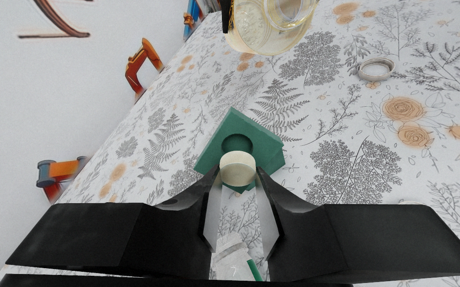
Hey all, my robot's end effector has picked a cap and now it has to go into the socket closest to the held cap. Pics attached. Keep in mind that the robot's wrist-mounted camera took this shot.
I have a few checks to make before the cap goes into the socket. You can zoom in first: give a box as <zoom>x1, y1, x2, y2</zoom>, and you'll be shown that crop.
<zoom>180, 110, 280, 210</zoom>
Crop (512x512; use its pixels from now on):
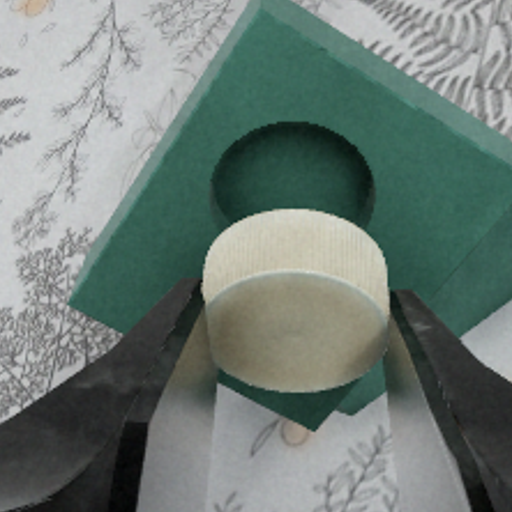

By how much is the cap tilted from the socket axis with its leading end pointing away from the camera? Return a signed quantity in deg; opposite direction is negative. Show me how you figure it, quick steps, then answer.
If it were straight, the cap would be seen about 32° from end-on
It's seen about 47° from end-on
Its tail end leans 47 - 32 = 15° farther from the camera, so its leading end points closer to the camera
So: -15

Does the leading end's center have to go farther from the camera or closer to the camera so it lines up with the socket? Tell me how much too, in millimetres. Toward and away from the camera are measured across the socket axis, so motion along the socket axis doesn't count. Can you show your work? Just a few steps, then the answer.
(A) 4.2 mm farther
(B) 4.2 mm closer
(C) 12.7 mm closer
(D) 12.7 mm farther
Leading end at (295,274), socket at (291,198)
Gap along the axis ≈ 20.1 mm
Pushed straight in, it lands at (293,217)
Its miss has a component of 19.5 px farther from the camera
Scale that way ≈ 4.69 px/mm
Offset = 19.5 / 4.69 = 4.2 mm
So: B
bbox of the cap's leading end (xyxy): [204, 208, 385, 332]
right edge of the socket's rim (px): (375,196)
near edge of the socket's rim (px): (289,121)
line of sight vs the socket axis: 27°
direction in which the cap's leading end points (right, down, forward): [0.05, -0.65, 0.76]
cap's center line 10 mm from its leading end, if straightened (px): (296,308)
